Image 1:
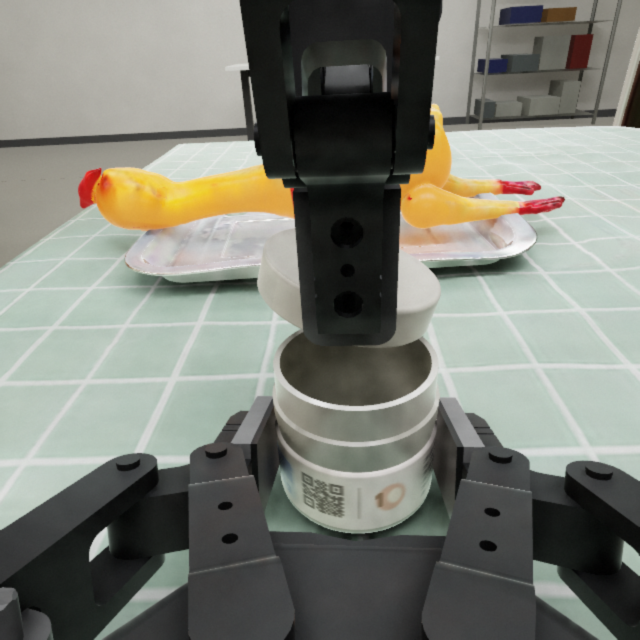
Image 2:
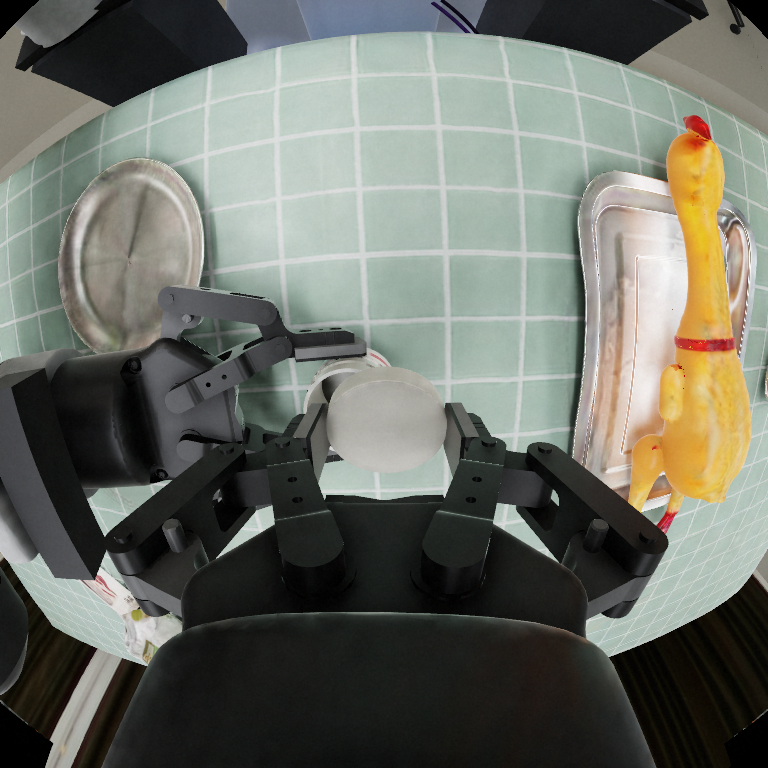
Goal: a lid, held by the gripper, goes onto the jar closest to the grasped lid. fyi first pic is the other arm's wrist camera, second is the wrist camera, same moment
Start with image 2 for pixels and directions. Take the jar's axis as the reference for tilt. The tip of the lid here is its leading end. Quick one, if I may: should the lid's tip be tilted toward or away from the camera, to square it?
Away
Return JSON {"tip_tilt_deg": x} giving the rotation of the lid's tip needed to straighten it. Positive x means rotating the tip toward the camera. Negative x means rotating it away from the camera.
{"tip_tilt_deg": -15.3}
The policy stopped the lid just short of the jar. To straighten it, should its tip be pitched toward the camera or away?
Its tip should be pitched away from the camera.
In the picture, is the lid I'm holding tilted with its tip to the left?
Yes
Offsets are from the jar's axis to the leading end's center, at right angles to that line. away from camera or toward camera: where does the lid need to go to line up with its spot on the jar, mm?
away from camera, 5.5 mm
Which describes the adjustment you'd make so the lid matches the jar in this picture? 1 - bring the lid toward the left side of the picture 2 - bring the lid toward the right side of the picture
1
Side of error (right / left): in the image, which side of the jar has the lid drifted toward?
Right
